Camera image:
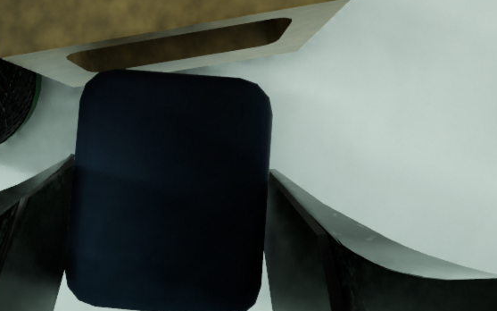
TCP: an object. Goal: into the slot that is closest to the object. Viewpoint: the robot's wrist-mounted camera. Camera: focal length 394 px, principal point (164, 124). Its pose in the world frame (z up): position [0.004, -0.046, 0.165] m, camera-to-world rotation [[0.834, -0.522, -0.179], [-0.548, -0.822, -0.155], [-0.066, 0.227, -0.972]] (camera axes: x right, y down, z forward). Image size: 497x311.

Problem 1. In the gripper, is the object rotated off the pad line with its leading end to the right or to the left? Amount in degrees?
1 degree right
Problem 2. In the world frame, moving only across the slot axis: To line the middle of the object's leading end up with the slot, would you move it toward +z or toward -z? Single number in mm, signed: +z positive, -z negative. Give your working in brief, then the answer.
Move to the right ≈ 1.6 mm, along [0.91, -0.41, -0.04]
Move away from the viewer ≈ -14.8 mm, along [-0.15, -0.23, -0.96]
z: 1.6 × -0.04 + -14.8 × -0.96 = 14.1 mm
Final answer: 14.1
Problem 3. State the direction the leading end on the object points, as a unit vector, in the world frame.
[0.58, 0.77, -0.28]
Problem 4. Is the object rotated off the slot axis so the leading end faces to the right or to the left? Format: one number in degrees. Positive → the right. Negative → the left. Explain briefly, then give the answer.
Leading end at (178, 77)
50 mm back along its center line: (167, 215)
If it were straight, that would be at (197, 214)
The difference has a component of 30.5 px to the left
At about 2.78 px/mm, that's 30.5 / 2.78 = 11.0 mm
Its rear end leans asin(11.0 / 50) = 13° that way, so its leading end points to the right
Final answer: 13
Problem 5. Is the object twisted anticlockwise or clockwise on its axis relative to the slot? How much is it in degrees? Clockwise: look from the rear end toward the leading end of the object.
5 degrees clockwise
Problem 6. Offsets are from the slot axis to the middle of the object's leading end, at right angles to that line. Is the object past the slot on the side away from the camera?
Yes
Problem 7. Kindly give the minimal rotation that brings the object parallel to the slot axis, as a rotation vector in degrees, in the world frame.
[2, 3, 12]
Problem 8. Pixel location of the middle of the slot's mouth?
(178, 48)
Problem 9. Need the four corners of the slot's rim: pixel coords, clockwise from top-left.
(59, 54), (297, 14), (275, 43), (92, 73)
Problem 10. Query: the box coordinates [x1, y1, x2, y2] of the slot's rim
[59, 14, 297, 73]
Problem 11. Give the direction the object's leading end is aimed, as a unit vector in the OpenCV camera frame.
[0.08, -1.00, 0.05]
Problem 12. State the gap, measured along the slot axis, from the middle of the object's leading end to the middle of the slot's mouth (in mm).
6.9
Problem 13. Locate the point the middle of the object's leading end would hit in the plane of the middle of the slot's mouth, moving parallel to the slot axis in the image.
(175, 59)
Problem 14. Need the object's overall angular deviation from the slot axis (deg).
13
